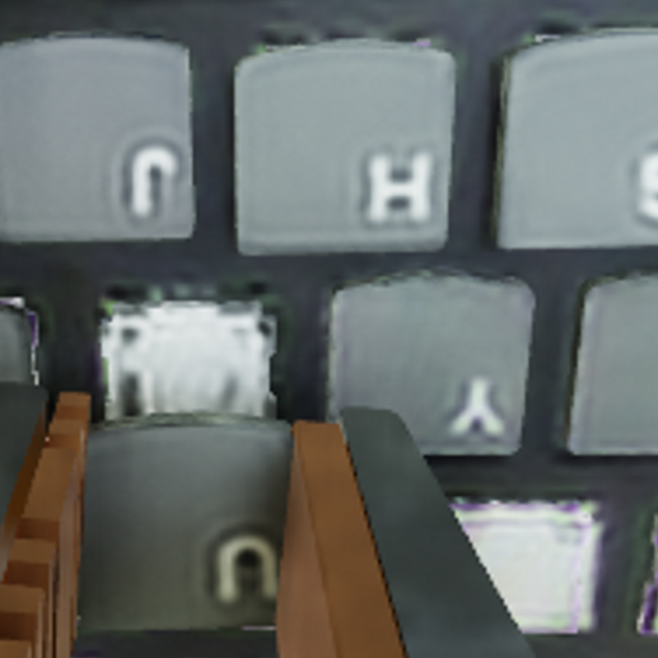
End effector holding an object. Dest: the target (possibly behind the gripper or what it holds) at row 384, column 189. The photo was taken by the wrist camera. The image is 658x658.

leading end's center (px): [184, 516]
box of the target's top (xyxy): [98, 305, 275, 457]
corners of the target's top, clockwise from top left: [98, 308], [275, 305], [275, 457], [108, 457]
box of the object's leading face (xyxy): [65, 407, 298, 616]
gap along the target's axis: 15.0 mm
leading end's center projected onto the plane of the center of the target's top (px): [191, 416]
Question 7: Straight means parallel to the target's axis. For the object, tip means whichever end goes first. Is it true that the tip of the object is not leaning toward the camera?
Yes
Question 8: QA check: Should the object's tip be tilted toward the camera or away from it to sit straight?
The tip should be tilted 5.6° toward the camera.
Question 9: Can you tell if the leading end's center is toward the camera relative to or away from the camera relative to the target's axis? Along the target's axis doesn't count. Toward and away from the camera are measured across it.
away
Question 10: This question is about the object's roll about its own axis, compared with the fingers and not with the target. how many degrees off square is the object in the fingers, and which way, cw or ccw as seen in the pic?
6.6° ccw
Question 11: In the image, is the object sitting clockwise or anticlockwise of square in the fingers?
anticlockwise
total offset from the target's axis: 2.9 mm
